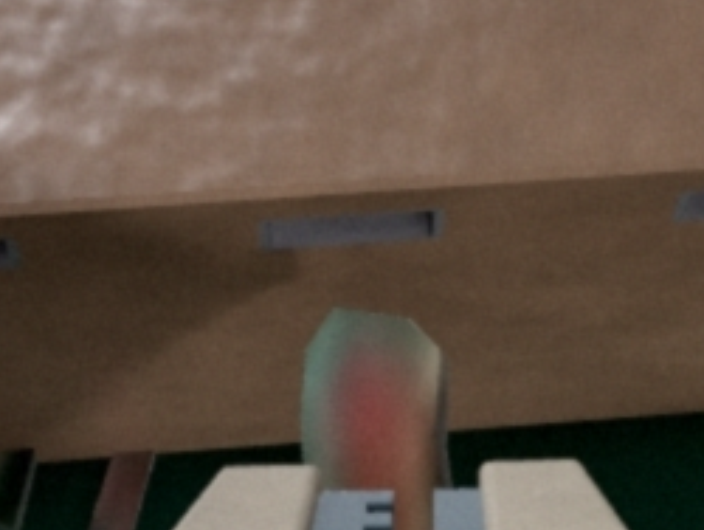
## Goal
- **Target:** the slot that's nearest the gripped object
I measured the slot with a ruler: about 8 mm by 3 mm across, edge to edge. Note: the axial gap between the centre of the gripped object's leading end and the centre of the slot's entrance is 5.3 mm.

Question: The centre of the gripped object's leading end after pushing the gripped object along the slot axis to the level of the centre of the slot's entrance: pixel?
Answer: [355, 205]
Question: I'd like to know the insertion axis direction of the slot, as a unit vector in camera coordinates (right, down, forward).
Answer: [-0.11, -0.96, 0.24]
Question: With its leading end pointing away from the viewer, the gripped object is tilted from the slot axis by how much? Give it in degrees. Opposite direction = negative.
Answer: -1
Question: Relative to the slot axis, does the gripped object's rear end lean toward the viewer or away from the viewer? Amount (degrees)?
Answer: 1° away
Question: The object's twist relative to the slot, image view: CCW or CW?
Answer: CCW
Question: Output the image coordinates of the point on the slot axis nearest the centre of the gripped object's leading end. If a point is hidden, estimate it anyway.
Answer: [361, 331]
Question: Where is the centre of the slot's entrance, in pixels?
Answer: [351, 229]
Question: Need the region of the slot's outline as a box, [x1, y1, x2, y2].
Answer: [268, 210, 435, 248]
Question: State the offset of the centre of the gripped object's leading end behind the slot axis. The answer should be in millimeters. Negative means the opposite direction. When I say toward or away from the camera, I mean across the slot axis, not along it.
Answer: -3
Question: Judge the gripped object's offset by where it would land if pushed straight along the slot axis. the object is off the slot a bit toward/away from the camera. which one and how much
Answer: toward, 3 mm
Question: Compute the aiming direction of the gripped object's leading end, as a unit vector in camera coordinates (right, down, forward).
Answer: [-0.09, -0.97, 0.23]
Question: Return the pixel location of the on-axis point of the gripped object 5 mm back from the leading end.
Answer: [374, 411]
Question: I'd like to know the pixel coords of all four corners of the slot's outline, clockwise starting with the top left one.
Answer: [268, 221], [435, 210], [432, 237], [269, 248]
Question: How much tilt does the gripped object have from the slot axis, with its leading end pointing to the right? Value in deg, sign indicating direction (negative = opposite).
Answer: 1
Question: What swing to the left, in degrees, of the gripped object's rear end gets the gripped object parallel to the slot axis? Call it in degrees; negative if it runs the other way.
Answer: -1
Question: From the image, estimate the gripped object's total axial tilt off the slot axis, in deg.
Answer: 1
